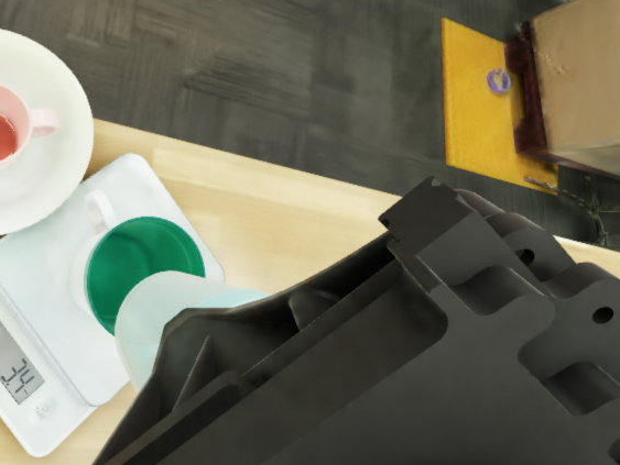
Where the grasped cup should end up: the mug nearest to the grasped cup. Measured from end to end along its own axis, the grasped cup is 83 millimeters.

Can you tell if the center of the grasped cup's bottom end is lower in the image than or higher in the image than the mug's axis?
Lower
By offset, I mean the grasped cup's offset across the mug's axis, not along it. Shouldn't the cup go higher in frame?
Yes
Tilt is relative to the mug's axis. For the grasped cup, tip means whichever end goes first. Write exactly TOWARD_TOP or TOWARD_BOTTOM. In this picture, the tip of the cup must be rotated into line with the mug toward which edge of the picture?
TOWARD_BOTTOM
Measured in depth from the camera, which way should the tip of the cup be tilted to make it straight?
Away from the camera
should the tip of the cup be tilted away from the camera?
yes
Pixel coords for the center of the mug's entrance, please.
[149, 278]
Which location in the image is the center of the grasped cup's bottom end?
[163, 322]
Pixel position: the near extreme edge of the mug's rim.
[92, 264]
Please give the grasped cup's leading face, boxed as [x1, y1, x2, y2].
[113, 270, 208, 375]
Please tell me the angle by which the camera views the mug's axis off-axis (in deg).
19°
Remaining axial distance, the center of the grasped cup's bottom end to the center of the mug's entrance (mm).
29.0 mm
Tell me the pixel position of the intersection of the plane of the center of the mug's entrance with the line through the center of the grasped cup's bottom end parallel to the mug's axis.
[146, 316]
